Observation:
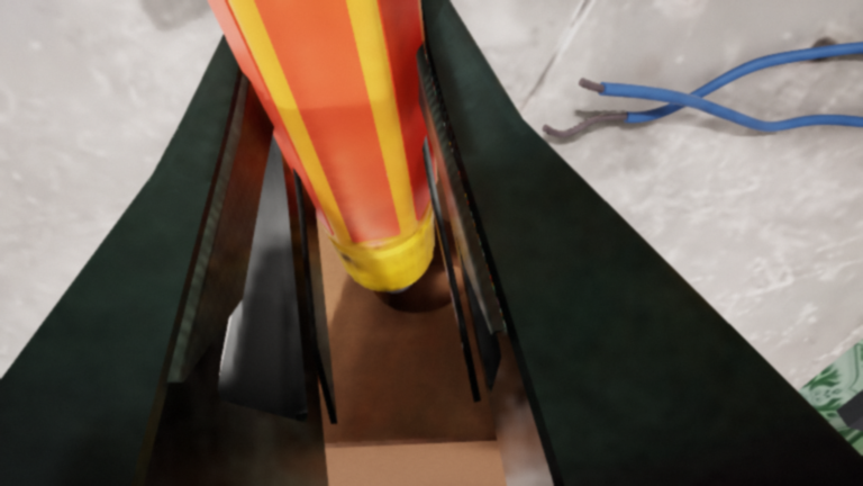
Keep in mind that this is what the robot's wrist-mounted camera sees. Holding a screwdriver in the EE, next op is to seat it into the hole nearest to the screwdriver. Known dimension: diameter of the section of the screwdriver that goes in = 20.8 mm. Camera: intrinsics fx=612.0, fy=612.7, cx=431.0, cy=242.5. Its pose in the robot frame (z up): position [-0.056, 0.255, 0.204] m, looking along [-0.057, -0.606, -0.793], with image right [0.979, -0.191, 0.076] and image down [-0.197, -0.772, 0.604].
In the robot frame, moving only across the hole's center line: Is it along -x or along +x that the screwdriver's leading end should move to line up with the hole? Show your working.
Move right ≈ 6.8 mm, along [0.98, 0.05, -0.17]
Move farther from the camera ≈ 1.3 mm, along [-0.18, 0.29, -0.94]
x: 6.8 × 0.98 + 1.3 × -0.18 = 6.4 mm
Answer: +x

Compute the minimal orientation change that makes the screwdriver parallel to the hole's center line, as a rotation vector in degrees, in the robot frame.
[-9, -1, 4]

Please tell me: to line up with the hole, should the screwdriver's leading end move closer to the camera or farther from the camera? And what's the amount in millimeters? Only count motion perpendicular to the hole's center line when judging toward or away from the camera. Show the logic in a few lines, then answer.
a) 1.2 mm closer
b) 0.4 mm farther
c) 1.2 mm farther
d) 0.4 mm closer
Leading end at (395, 274), hole at (422, 263)
Gap along the axis ≈ 1.2 mm
Pushed straight in, it lands at (396, 276)
Its miss has a component of 4.3 px closer to the camera
Scale that way ≈ 3.46 px/mm
Offset = 4.3 / 3.46 = 1.2 mm
Answer: c

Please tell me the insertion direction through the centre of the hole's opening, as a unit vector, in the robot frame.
[0.00, -0.96, -0.29]

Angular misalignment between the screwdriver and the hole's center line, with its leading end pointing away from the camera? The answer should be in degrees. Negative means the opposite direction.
10

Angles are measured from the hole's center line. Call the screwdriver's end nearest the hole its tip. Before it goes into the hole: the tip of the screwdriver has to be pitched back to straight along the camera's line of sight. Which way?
Toward the lens

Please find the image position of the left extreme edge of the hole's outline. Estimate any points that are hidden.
(369, 282)

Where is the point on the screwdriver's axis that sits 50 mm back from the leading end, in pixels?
(359, 153)

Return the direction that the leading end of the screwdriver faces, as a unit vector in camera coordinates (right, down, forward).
[0.07, 0.44, 0.89]

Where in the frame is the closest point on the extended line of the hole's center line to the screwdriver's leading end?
(421, 260)

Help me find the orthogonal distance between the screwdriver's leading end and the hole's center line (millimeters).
6.9 mm
